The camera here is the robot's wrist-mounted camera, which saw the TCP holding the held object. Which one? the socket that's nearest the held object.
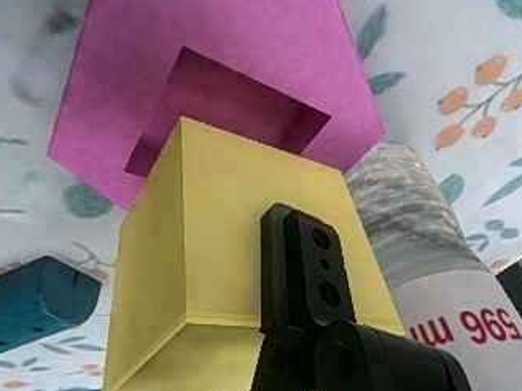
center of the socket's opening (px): (225,144)
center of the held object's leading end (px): (228,199)
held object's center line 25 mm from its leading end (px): (233,250)
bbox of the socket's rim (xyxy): [123, 44, 332, 209]
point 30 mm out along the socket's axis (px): (231,192)
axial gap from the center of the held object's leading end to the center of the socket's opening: 26.0 mm
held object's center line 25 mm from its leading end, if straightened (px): (232,248)
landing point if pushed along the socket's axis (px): (224,159)

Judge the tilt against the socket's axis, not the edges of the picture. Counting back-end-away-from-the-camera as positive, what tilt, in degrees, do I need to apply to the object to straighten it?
-3 degrees

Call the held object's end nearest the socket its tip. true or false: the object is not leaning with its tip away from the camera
true

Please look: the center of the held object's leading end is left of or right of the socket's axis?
left

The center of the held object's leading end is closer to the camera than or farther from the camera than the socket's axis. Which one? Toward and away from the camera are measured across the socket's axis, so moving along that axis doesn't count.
farther

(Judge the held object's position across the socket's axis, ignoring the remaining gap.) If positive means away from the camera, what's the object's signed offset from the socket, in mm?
+9.0 mm

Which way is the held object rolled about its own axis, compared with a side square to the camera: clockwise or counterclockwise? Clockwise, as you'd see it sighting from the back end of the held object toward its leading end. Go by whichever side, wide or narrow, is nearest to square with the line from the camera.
clockwise

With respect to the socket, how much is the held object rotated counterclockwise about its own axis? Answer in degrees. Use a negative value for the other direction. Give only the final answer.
0

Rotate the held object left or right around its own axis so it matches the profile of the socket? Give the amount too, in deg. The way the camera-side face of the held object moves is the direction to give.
0°
